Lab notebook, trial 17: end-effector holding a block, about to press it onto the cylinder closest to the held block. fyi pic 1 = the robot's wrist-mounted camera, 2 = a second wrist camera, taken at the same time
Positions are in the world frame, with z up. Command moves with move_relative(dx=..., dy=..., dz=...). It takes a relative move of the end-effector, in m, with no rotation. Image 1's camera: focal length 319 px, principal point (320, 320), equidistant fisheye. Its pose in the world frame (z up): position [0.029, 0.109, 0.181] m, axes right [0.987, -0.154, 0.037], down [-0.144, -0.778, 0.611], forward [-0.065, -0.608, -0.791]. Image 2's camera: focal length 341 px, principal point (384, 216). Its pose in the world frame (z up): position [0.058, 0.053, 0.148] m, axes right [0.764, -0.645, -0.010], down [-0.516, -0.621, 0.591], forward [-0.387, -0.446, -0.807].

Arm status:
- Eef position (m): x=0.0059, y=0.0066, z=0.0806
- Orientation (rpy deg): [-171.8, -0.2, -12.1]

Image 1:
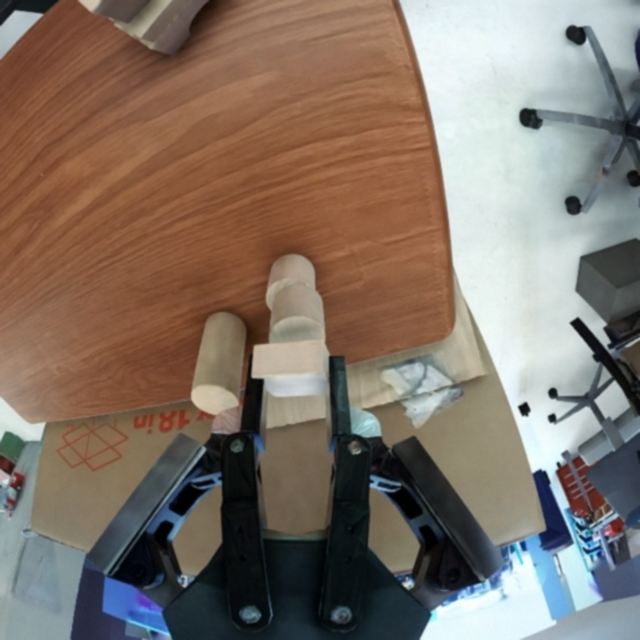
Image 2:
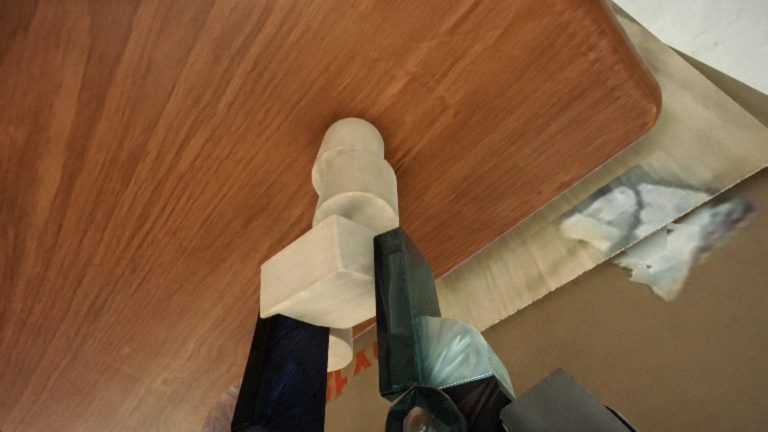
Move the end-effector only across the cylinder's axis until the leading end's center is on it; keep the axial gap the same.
move_relative(dx=-0.0014, dy=-0.0068, dz=0.0000)
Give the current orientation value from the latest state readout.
[-171.8, -0.2, -12.1]
